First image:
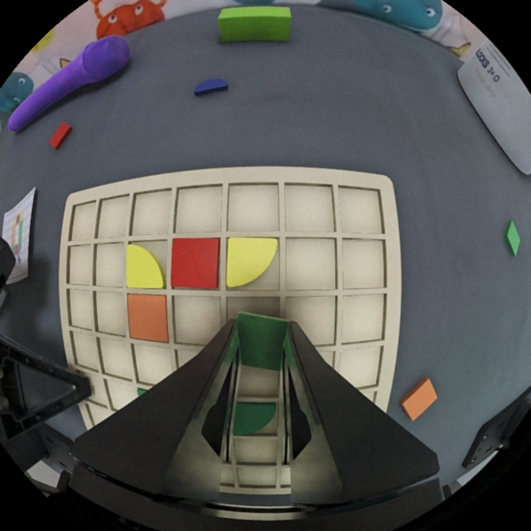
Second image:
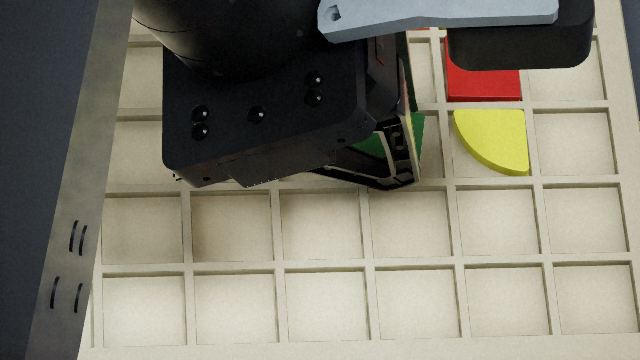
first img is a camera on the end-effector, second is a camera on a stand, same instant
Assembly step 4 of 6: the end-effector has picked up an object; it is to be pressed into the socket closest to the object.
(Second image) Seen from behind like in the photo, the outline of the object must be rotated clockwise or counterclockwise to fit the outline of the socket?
counterclockwise

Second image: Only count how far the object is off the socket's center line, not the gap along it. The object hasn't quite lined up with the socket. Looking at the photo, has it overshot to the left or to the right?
It has overshot to the left.

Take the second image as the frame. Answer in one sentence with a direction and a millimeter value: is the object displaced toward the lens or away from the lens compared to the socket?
It is displaced 6.0 mm toward the lens.

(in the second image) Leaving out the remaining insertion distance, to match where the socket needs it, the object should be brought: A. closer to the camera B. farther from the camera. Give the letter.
B

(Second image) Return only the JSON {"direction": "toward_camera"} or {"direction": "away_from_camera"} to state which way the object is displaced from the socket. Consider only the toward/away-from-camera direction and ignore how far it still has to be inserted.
{"direction": "toward_camera"}
